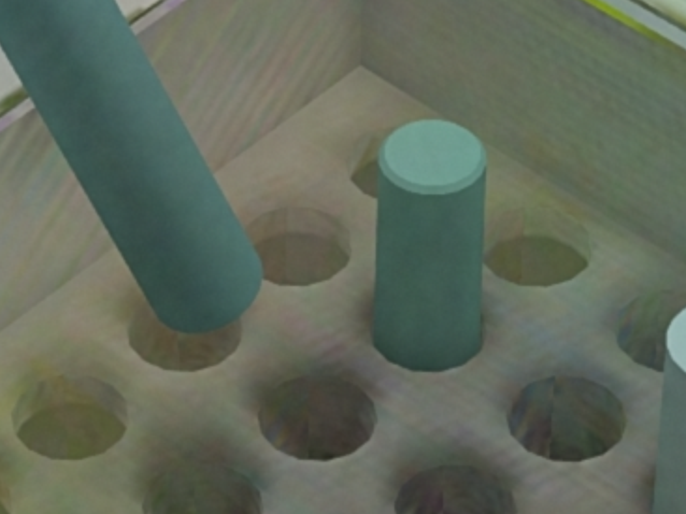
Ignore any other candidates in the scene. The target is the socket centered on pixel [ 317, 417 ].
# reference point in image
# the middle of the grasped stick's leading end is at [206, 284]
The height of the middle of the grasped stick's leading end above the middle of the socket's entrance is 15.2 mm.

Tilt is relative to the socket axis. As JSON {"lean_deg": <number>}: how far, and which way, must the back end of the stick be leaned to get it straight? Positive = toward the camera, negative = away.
{"lean_deg": -8}

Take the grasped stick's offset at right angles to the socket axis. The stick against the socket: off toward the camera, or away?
toward the camera
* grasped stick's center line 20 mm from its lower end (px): [112, 120]
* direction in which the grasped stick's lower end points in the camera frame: [0.37, 0.56, 0.74]
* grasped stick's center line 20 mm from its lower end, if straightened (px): [202, 79]
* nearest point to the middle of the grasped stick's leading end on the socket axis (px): [318, 273]
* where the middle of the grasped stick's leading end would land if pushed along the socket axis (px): [208, 428]
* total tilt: 20°
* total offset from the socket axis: 8.2 mm
